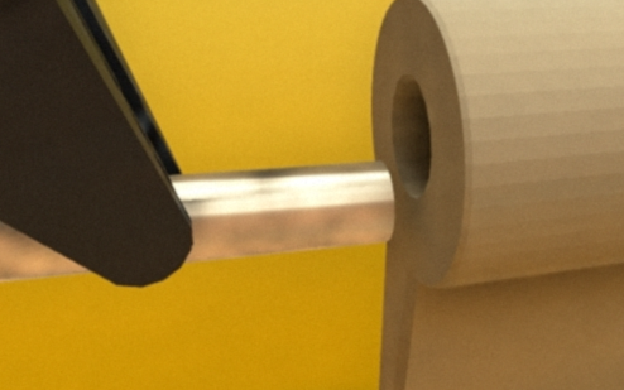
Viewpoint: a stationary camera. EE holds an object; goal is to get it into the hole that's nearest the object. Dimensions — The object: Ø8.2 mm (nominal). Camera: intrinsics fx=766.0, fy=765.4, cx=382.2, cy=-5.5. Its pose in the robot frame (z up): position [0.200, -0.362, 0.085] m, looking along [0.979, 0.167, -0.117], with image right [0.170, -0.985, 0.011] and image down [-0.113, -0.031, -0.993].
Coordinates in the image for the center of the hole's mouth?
(409, 135)
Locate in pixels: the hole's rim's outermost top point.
(404, 73)
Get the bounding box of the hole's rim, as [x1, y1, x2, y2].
[391, 74, 431, 197]
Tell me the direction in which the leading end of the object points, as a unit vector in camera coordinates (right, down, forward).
[0.95, 0.00, 0.30]
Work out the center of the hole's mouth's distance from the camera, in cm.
8.3 cm
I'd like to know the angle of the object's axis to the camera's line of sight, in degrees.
73.3
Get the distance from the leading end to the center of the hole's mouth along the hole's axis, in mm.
3.0
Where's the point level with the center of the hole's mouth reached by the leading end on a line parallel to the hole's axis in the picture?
(408, 198)
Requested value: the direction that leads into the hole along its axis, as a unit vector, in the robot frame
[0.44, -0.90, 0.00]
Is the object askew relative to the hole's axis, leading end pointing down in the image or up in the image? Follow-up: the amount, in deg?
0.9 degrees down
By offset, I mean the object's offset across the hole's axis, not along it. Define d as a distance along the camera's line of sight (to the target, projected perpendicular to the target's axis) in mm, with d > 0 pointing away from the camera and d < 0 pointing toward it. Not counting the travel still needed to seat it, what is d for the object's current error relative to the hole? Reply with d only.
2.4
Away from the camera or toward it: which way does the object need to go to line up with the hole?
toward
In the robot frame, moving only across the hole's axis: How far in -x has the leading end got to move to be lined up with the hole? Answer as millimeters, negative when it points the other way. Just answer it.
0.0
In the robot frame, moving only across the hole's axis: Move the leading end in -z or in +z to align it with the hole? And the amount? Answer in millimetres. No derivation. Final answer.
7.0 mm +z
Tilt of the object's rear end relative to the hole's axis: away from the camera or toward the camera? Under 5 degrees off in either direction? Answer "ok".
ok
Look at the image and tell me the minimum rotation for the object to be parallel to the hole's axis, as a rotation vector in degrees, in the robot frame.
[-1, -1, -1]
